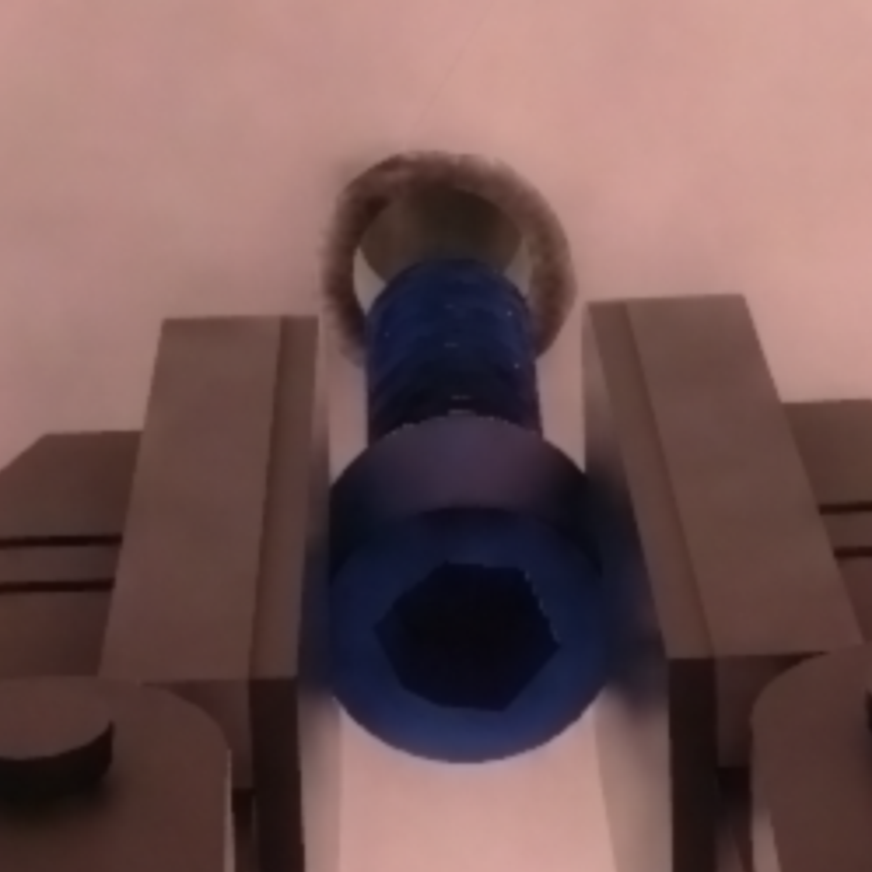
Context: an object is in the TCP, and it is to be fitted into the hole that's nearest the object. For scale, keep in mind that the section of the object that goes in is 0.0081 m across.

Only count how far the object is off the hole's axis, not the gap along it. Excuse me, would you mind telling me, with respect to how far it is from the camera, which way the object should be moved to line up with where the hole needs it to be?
Nearer the camera
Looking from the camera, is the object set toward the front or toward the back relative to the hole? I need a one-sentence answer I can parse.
It is set toward the back.
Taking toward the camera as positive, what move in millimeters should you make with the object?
2.0 mm
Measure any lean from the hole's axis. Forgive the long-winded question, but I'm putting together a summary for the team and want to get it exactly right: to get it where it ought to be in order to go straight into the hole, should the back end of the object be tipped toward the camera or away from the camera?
Toward
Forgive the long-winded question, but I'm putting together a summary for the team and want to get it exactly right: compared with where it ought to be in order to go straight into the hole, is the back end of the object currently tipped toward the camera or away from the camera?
Away
